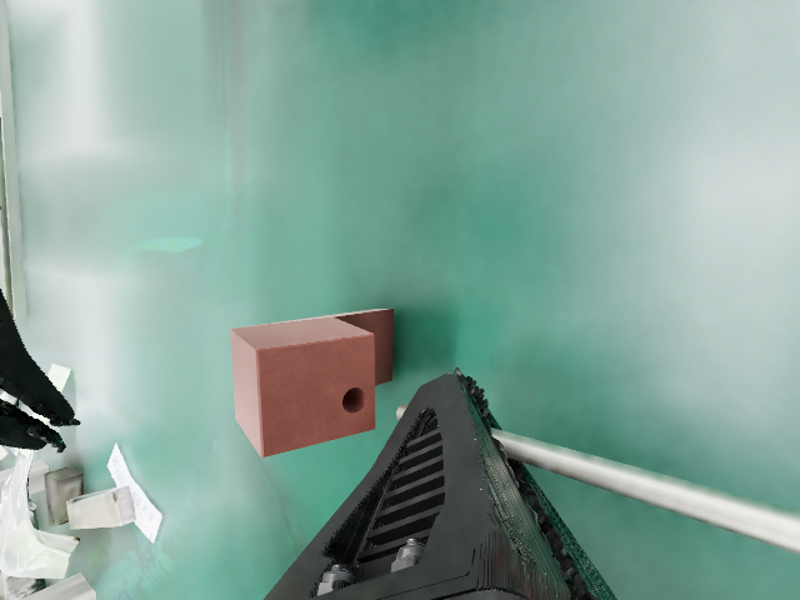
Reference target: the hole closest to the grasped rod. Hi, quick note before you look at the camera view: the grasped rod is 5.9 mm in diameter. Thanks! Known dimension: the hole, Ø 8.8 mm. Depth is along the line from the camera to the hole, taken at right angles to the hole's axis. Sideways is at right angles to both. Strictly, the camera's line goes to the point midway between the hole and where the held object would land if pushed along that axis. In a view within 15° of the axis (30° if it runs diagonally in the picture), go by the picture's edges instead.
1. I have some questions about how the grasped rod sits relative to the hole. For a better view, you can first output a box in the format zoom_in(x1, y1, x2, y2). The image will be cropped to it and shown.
zoom_in(320, 330, 450, 460)
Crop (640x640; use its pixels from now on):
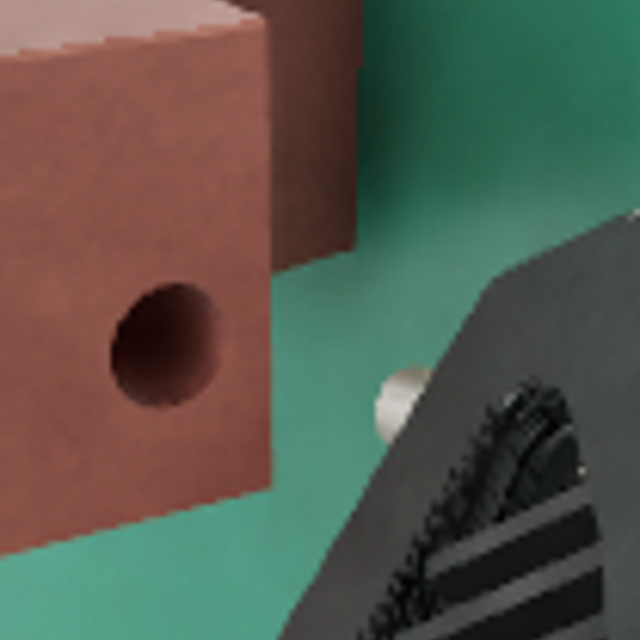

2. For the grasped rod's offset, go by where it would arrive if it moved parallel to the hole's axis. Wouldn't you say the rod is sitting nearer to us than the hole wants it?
No

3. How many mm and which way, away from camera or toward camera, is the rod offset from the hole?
13.9 mm away from the camera.

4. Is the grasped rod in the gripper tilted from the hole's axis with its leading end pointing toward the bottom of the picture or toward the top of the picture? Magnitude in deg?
Unclear from this view: somewhere between 17° up and 14° down. A closer look or another angle would help.

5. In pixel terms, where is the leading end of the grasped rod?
(407,408)

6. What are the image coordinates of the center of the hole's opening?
(169,346)

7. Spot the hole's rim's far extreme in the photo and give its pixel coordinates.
(215,375)

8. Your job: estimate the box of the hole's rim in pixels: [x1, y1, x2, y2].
[110, 282, 227, 409]

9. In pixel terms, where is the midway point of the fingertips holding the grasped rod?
(625,277)

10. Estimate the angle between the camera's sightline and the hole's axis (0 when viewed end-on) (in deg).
32°

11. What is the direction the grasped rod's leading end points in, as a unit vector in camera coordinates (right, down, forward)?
[-0.53, 0.04, 0.85]

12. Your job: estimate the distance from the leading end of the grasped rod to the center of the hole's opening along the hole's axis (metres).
0.0081 m

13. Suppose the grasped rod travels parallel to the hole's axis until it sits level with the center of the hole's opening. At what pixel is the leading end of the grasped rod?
(348,371)
